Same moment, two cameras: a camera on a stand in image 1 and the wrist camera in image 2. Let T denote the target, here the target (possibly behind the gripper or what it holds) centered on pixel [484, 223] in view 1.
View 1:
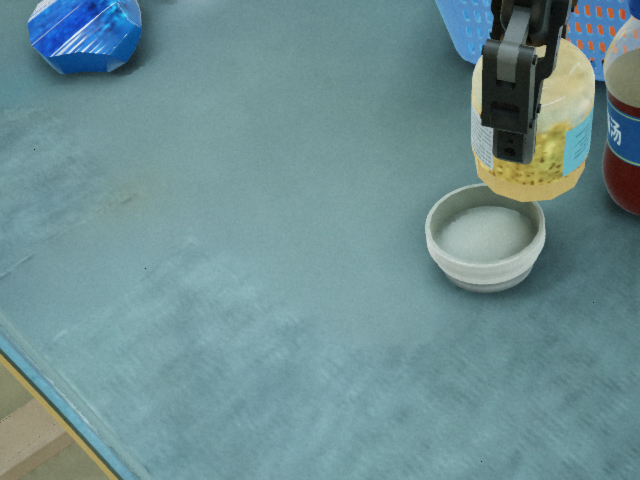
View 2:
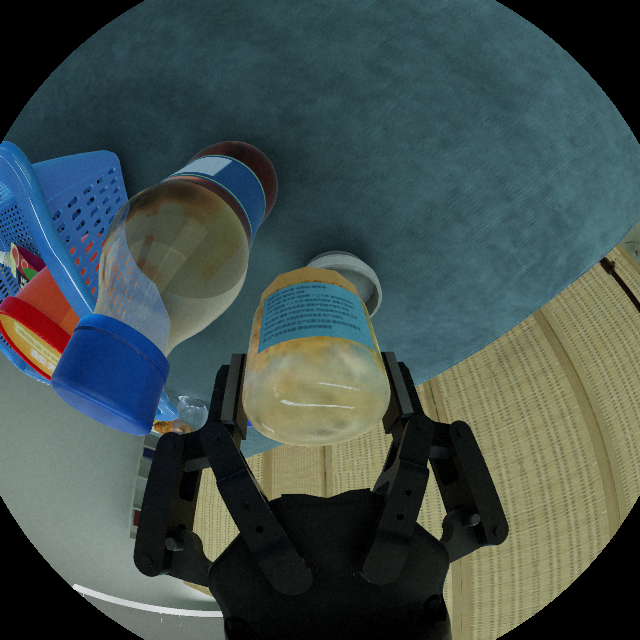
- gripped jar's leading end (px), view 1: (529, 161)
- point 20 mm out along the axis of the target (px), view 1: (482, 198)
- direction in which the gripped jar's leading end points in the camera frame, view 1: [0.06, 0.66, 0.75]
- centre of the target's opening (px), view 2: (337, 301)
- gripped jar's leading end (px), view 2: (310, 310)
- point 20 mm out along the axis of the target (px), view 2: (339, 321)
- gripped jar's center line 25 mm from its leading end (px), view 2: (312, 340)
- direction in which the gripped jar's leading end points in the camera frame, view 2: [-0.07, -0.68, 0.73]
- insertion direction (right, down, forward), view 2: [-0.02, -0.75, 0.66]
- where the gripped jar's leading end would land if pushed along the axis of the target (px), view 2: (310, 277)
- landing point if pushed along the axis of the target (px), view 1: (531, 202)
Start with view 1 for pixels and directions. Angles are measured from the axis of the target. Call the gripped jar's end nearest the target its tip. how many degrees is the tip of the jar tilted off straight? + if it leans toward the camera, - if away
-4°
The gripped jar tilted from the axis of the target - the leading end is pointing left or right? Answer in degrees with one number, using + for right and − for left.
-4
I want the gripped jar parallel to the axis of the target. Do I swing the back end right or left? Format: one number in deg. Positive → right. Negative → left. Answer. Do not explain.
-4
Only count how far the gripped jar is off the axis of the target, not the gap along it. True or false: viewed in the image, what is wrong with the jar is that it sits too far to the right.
True
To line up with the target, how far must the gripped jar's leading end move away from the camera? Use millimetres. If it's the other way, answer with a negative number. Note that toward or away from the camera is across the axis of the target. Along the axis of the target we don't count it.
-14.6
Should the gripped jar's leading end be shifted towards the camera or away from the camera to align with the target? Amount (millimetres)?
14.6 mm towards
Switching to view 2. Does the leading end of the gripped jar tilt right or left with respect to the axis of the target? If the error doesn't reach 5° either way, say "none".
none
